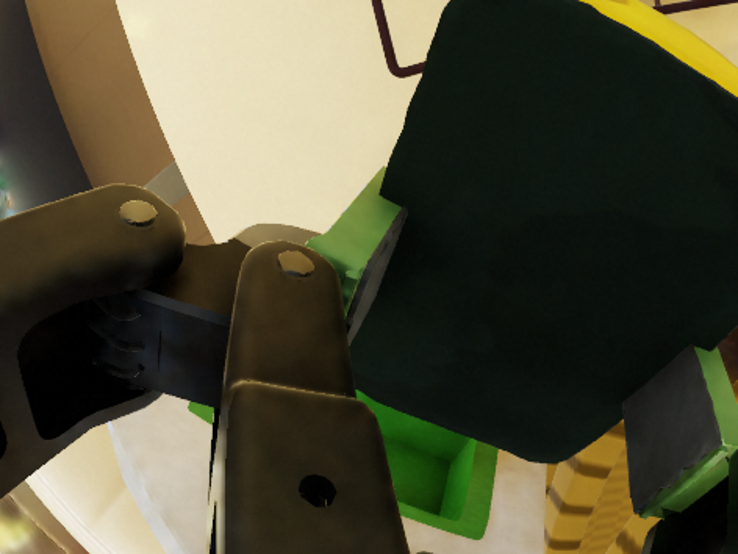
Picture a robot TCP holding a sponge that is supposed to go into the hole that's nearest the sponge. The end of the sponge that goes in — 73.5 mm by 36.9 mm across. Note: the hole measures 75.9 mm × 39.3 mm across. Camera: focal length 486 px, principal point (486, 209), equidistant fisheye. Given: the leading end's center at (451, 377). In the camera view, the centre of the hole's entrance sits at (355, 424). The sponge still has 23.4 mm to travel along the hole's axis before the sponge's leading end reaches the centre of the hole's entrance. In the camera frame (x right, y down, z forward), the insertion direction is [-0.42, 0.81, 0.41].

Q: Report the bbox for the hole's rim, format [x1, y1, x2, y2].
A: [212, 330, 479, 523]
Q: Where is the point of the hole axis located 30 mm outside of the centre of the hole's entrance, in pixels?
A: (384, 363)
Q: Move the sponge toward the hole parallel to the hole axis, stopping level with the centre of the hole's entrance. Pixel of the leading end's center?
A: (424, 421)
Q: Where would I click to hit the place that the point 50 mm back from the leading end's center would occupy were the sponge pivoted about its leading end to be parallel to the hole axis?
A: (532, 242)
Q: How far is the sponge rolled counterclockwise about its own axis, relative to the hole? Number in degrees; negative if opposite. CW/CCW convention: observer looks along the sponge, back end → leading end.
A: 1
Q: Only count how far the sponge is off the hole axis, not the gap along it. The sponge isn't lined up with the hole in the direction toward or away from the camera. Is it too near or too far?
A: Too far
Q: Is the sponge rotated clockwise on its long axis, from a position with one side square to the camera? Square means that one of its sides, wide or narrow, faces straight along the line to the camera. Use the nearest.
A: no
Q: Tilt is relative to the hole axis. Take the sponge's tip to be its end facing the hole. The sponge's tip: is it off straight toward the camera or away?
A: Away, by 12°.
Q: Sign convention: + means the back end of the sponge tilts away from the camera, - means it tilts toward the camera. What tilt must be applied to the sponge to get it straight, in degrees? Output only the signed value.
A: +12
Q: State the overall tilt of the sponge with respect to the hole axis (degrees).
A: 12 deg
